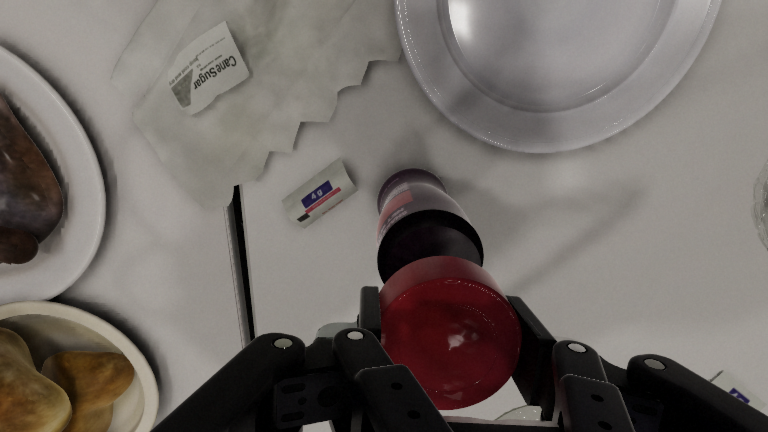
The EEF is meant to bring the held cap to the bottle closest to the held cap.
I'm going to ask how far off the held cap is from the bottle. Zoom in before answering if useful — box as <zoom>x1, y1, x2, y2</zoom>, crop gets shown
<zoom>290, 152, 570, 432</zoom>
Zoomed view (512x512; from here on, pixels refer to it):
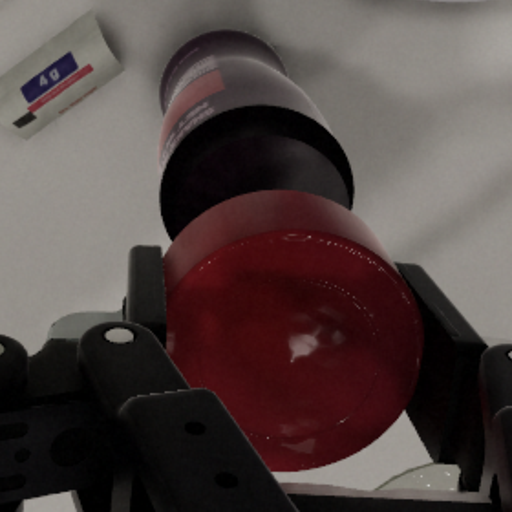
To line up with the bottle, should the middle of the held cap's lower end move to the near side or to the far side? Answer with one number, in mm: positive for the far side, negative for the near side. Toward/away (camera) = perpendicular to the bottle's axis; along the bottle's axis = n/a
-2.7
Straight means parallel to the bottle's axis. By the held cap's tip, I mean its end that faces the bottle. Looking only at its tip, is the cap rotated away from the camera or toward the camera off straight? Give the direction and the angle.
Away from the camera, 3°
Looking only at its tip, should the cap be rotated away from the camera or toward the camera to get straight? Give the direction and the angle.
Toward the camera, 3°
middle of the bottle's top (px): [263, 217]
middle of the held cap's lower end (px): [273, 303]
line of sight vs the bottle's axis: 27°
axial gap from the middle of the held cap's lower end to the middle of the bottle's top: 32.7 mm
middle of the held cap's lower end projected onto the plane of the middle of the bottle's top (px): [253, 230]
